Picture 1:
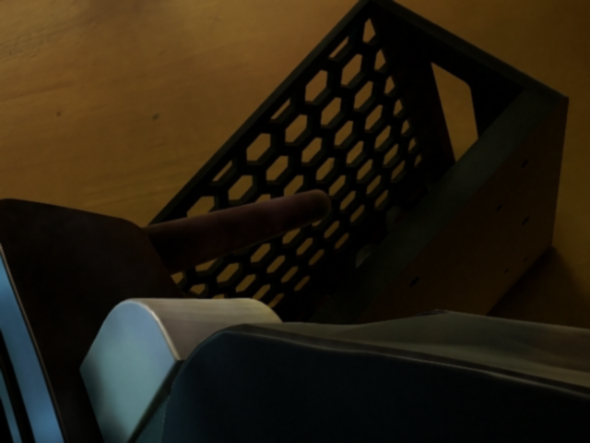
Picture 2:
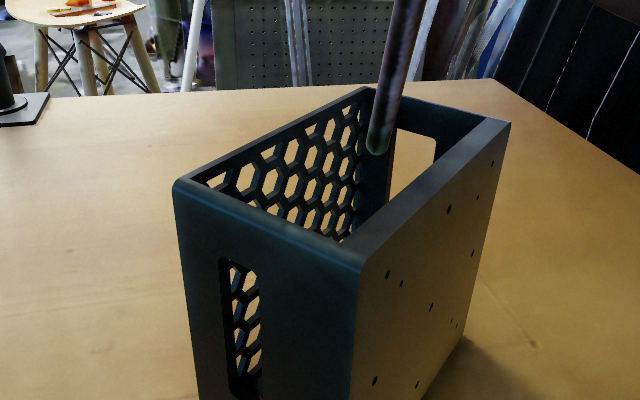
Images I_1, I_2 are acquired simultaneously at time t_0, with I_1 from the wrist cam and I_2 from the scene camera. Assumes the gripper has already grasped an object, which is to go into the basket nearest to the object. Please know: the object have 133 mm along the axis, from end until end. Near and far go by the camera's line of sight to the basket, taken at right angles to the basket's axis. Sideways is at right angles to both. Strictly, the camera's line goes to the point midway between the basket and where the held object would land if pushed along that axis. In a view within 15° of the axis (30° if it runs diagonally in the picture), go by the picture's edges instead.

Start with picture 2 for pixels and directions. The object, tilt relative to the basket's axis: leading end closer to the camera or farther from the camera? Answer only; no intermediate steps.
farther
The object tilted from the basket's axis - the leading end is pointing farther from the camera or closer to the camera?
farther
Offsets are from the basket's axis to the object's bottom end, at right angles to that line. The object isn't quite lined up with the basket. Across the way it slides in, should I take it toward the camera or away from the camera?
away
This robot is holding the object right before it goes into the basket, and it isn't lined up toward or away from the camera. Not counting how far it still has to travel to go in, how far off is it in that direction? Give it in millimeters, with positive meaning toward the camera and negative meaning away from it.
+7.1 mm
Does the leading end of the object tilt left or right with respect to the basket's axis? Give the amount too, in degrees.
left, 5 degrees
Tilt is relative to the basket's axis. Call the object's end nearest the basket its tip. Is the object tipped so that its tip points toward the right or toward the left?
Its tip points toward the left.
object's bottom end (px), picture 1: [319, 204]
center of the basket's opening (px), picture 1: [306, 182]
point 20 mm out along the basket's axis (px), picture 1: [282, 154]
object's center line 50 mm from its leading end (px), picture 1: [242, 227]
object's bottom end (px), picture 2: [376, 148]
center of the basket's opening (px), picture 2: [357, 144]
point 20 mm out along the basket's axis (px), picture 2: [360, 97]
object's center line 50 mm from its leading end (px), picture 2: [399, 51]
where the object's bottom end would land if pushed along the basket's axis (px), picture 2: [375, 153]
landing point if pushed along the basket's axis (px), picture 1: [322, 207]
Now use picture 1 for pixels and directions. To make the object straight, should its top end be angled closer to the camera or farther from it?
It should be angled farther from the camera.
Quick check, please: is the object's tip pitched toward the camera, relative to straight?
No
